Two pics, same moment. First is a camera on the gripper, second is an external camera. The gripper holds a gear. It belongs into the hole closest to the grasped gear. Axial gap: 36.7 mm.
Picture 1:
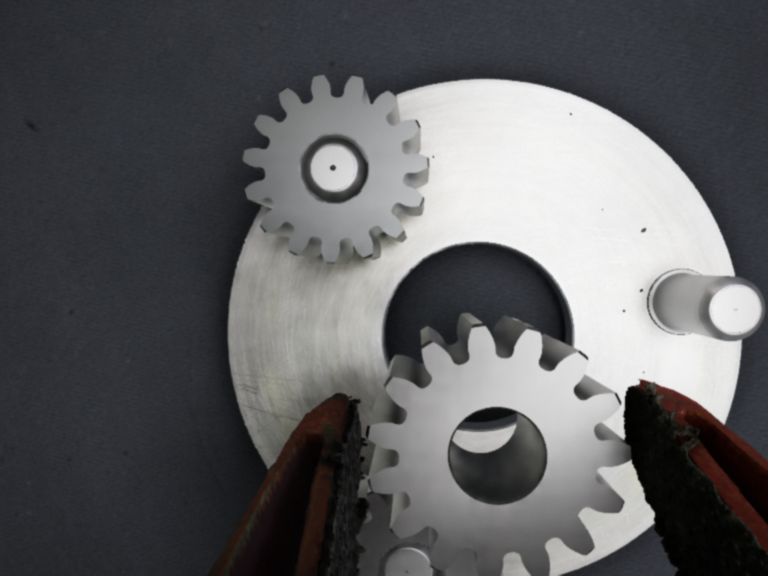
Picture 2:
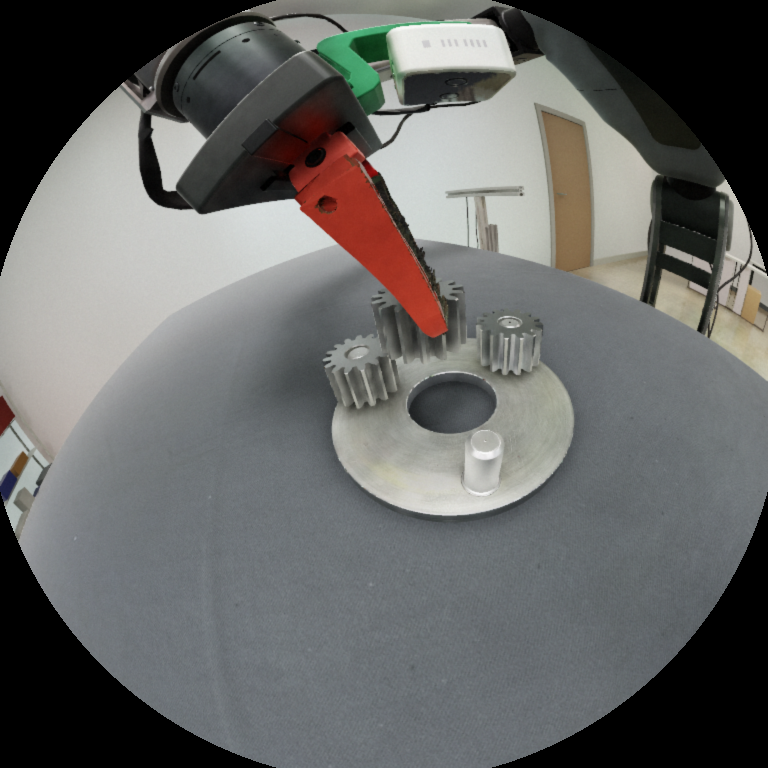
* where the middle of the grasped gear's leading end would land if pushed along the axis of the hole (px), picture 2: (431, 396)
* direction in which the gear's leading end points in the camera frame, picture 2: [0.19, 0.78, 0.60]
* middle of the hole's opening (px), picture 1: (477, 337)
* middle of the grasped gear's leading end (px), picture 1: (479, 415)
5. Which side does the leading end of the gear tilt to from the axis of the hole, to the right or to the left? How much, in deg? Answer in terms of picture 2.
left, 1°
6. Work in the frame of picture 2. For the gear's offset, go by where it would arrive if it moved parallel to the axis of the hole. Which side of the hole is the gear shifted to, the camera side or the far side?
The far side, 3.3 mm.
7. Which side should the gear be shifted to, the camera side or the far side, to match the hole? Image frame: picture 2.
The camera side, 3.3 mm.
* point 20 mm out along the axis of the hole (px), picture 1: (485, 348)
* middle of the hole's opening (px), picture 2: (451, 398)
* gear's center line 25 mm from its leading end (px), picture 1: (497, 455)
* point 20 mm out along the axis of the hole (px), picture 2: (449, 369)
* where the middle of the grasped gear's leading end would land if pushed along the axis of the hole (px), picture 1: (465, 379)
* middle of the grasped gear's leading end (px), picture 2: (423, 340)
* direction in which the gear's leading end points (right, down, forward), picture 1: [0.06, -0.02, 1.00]
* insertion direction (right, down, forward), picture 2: [0.20, 0.78, 0.59]
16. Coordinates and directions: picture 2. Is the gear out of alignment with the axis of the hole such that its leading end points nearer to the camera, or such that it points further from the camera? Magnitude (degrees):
0°
